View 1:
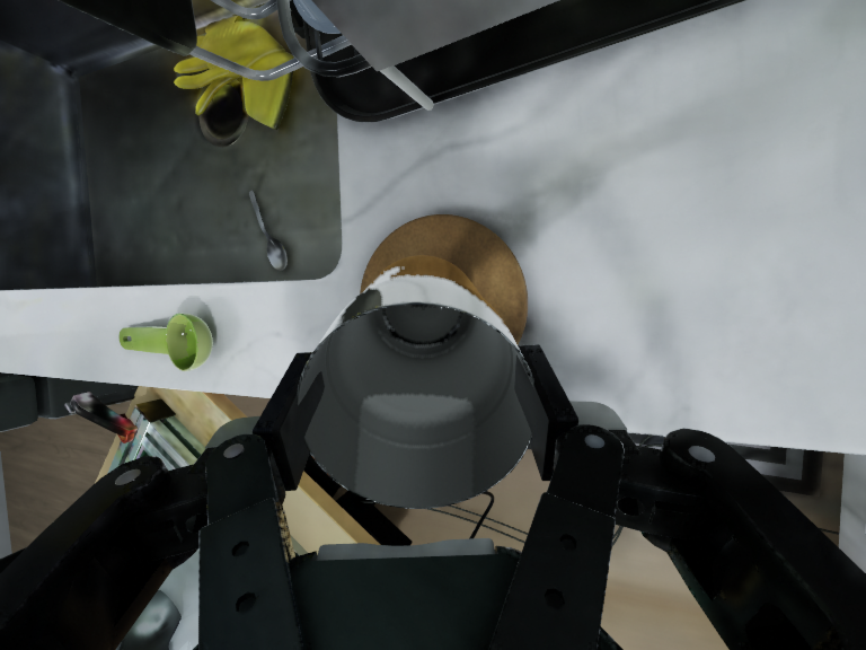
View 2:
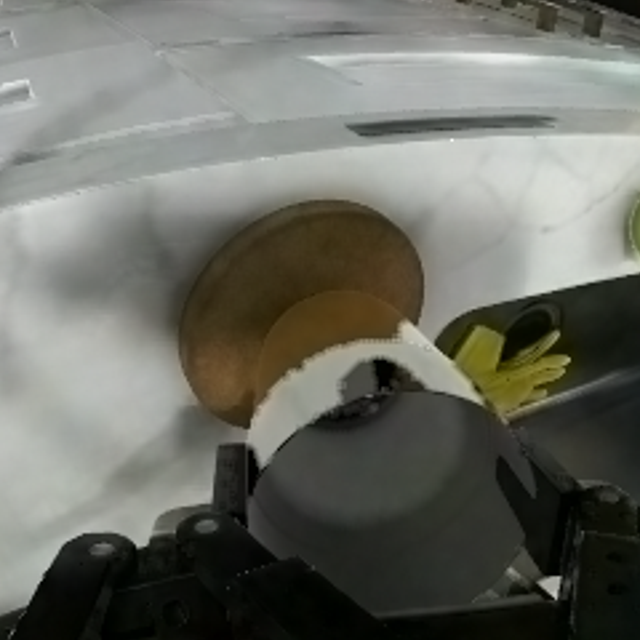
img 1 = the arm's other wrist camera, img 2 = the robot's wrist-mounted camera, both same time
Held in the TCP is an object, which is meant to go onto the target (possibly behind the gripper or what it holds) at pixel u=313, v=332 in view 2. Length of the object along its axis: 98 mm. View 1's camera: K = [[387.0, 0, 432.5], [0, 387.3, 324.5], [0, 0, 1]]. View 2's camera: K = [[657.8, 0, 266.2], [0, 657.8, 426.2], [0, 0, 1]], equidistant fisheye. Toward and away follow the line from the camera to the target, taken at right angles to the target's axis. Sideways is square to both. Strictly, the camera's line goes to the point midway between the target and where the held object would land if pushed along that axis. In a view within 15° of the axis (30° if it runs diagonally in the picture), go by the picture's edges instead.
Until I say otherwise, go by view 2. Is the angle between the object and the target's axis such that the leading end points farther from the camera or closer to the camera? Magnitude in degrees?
25° farther
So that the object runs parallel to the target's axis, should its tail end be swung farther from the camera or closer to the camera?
farther
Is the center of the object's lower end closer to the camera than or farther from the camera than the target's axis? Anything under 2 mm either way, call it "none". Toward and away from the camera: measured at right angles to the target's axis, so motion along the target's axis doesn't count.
none
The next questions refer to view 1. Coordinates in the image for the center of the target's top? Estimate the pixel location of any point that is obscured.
(435, 304)
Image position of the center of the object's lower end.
(422, 306)
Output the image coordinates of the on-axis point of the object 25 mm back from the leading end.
(421, 323)
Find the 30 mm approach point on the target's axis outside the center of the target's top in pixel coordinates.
(414, 306)
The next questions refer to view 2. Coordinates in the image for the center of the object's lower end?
(337, 360)
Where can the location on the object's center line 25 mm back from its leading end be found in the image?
(348, 390)
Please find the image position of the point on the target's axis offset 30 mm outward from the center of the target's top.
(352, 381)
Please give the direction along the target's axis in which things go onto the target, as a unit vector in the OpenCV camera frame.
[-0.39, -0.65, 0.65]
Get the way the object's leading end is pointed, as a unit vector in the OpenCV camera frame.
[-0.04, -0.47, 0.88]
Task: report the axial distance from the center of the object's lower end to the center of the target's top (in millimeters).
19
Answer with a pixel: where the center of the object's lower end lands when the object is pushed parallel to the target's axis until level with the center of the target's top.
(314, 331)
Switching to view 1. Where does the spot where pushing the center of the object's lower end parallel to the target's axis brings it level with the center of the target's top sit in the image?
(435, 305)
